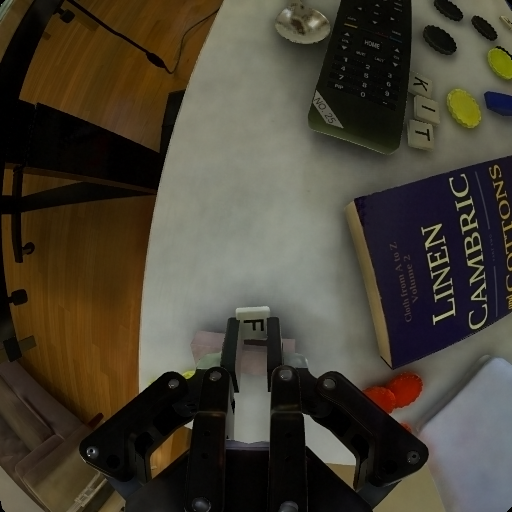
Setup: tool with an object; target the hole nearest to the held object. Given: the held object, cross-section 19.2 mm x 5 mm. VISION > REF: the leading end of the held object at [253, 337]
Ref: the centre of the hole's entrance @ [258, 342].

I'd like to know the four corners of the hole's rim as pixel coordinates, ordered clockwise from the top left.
[243, 338], [274, 340], [273, 346], [241, 344]
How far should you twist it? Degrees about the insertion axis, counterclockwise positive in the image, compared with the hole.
-14
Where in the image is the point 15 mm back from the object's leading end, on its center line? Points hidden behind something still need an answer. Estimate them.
[253, 315]
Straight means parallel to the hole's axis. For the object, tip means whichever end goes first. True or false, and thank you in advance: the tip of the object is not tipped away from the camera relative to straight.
True
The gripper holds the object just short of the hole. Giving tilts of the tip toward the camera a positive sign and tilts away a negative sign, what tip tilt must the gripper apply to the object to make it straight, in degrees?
-8°
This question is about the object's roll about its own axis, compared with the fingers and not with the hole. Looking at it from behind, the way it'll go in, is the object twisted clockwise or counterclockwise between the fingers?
counterclockwise
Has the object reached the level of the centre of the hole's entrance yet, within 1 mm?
no
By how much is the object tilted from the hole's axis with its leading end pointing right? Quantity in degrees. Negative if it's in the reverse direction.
-1
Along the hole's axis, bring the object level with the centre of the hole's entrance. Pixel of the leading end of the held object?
[254, 349]
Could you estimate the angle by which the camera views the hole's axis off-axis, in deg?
48°
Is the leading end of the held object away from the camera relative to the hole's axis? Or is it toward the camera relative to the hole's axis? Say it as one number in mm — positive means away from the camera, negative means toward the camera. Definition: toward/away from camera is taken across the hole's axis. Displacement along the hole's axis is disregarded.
-5.9
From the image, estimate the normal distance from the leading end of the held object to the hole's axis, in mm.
6.4 mm
